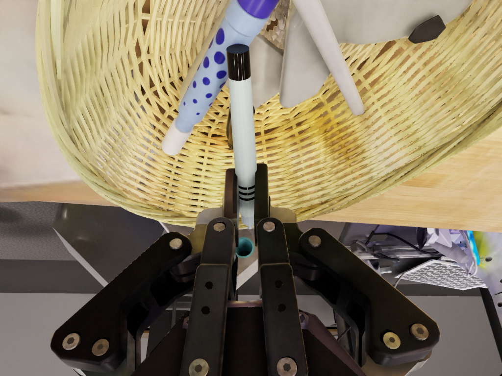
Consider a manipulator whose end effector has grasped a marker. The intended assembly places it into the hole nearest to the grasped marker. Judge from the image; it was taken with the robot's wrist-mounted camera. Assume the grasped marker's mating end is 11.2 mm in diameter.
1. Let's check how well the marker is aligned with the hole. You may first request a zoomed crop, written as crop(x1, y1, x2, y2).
crop(200, 180, 300, 280)
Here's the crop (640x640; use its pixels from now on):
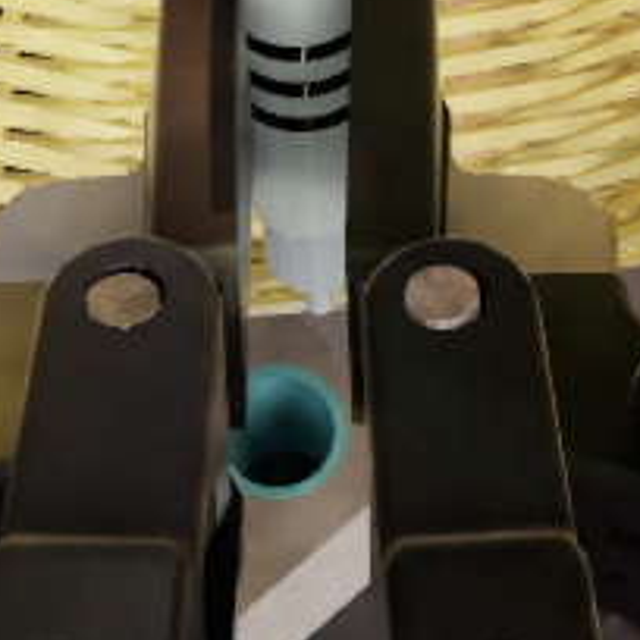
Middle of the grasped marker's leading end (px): [320, 309]
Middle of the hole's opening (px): [277, 431]
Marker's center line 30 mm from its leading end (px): [304, 82]
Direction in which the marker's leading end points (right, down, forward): [0.04, 0.71, 0.70]
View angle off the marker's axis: 39 degrees
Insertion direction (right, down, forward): [0.02, 0.45, 0.89]
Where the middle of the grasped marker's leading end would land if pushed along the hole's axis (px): [326, 421]
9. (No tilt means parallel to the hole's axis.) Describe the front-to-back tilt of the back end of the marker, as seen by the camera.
Leaning away from the camera
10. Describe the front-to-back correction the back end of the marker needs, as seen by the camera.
Leaning toward the camera
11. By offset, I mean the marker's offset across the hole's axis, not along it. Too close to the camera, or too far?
Too far.
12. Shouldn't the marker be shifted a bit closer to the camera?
Yes
